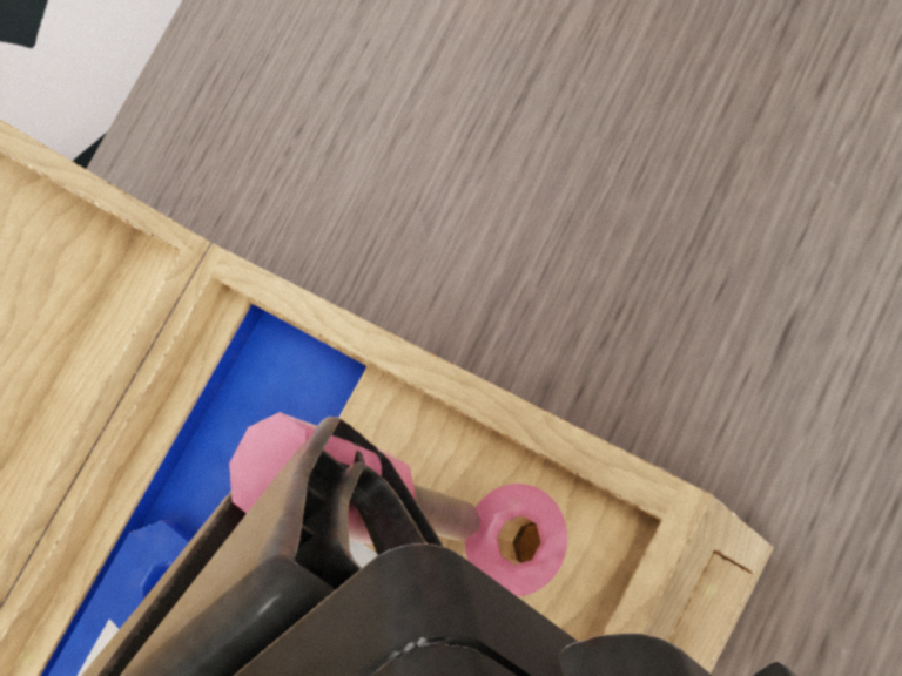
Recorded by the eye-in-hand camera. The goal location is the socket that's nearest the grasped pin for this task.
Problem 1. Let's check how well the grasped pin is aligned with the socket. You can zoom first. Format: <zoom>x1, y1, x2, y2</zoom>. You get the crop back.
<zoom>340, 440, 560, 660</zoom>
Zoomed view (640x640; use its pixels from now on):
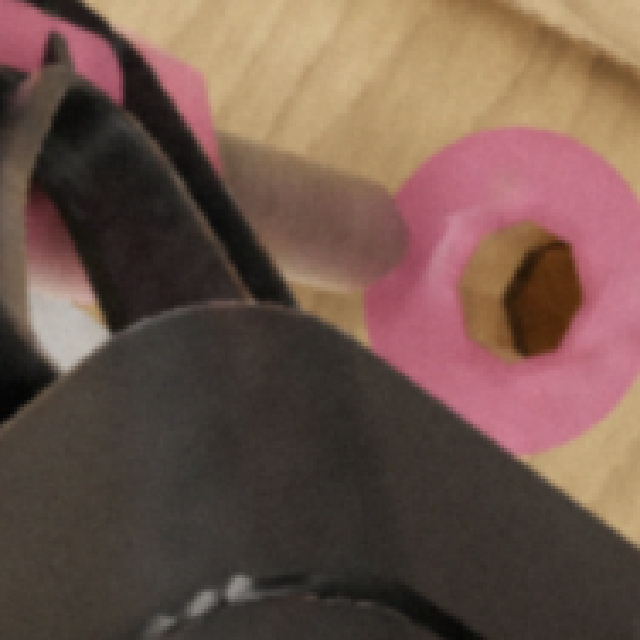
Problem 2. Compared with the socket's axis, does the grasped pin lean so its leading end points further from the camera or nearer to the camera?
nearer
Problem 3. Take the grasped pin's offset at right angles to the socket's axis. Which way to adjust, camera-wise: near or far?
Near.
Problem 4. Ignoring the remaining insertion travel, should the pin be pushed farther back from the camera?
No.
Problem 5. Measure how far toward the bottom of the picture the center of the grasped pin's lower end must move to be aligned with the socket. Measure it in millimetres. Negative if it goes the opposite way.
0.3
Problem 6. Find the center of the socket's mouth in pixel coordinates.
(508, 288)
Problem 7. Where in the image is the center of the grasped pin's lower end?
(378, 241)
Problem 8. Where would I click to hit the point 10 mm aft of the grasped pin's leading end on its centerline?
(304, 220)
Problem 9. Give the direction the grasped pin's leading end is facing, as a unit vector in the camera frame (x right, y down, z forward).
[0.51, 0.31, 0.80]
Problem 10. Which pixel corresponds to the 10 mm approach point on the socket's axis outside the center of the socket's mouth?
(448, 268)
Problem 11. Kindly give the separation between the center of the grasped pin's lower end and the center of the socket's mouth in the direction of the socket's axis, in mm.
1.4 mm
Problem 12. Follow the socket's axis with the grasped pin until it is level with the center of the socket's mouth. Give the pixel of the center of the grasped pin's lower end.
(387, 244)
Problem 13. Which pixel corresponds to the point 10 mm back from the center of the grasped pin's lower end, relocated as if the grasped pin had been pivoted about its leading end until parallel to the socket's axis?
(313, 220)
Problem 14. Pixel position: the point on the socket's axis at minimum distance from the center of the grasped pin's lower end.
(500, 285)
